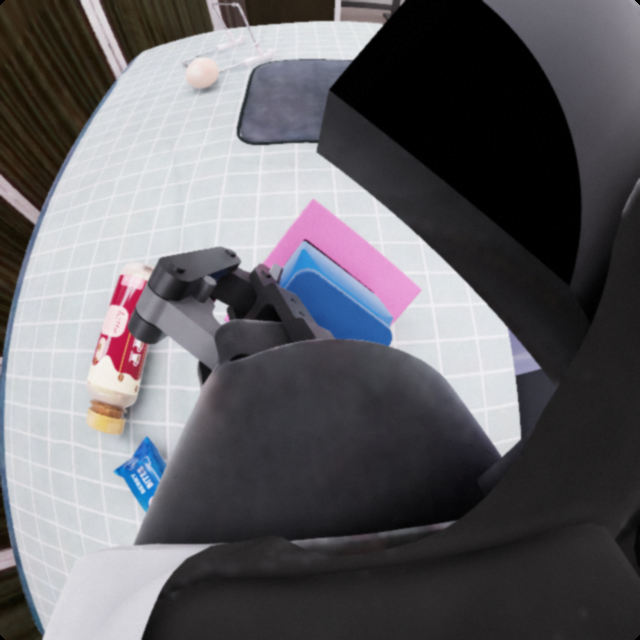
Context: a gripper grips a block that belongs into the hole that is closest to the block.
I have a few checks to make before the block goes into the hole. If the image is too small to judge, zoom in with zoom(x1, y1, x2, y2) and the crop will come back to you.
zoom(200, 170, 440, 410)
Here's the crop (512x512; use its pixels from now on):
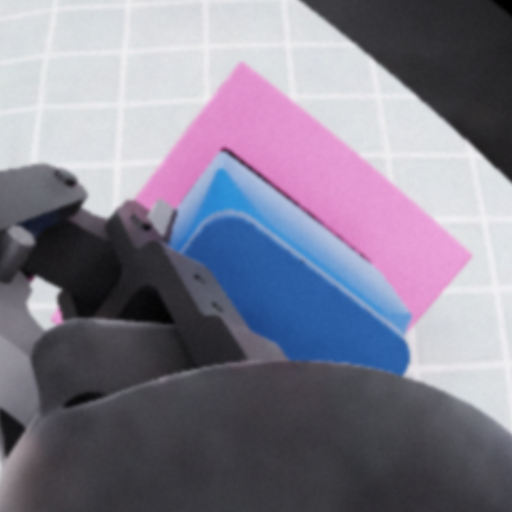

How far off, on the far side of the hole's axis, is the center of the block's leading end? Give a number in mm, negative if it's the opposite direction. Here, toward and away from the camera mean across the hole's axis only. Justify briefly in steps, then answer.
Leading end at [241, 291], hole at [241, 280]
Gap along the axis ≈ 23.1 mm
Pushed straight in, it lands at [238, 270]
Its miss has a component of 11.3 px towards the camera
Scale that way ≈ 2.82 px/mm
Offset = 11.3 / 2.82 = 4.0 mm
Final answer: -4.0

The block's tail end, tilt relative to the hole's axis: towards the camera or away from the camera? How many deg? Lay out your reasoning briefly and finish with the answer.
If it were straight, the block would be seen about 19° from end-on
It's seen about 19° from end-on
Its tail end leans 19 - 19 = 0°
Final answer: 0 degrees

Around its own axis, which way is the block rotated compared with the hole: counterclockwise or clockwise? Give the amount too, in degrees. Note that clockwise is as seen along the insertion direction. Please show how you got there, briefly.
Across its leading end, its midline runs from [158, 232] to [319, 347]
Matched to the hole, that would run from [159, 231] to [318, 347]
So it's rolled about 1° counterclockwise
Final answer: counterclockwise, 1 degree
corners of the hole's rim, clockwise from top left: [223, 145], [374, 263], [256, 400], [107, 299]
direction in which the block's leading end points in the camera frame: [-0.04, -0.36, 0.93]
